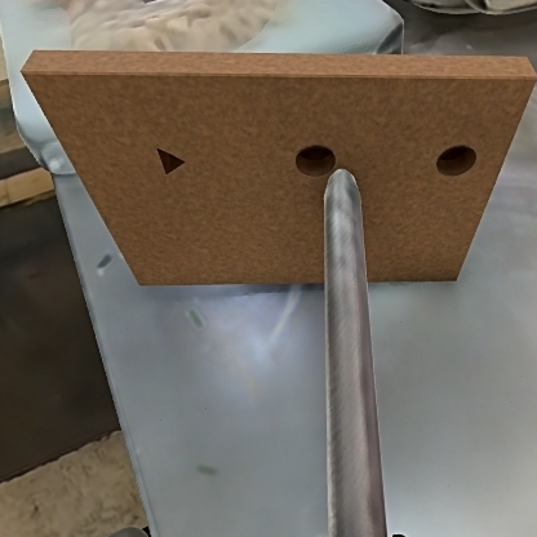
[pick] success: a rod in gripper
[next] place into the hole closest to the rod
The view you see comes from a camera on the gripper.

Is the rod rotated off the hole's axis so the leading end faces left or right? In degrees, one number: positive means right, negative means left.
1
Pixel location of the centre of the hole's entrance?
(315, 161)
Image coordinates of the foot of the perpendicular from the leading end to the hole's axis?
(316, 186)
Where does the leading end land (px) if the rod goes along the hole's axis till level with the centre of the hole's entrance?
(338, 148)
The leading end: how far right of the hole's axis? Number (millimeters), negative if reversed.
10.6
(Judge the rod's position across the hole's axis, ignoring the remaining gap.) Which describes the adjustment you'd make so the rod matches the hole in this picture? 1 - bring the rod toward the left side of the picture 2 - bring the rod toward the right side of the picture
1
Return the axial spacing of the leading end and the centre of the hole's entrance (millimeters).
17.2
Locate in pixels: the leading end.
(341, 173)
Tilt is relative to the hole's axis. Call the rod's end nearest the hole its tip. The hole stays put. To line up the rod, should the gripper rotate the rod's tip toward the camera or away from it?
Rotate the tip 4° away from the camera.
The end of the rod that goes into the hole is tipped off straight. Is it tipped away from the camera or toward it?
toward
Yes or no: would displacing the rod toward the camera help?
No
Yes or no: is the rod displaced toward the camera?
Yes
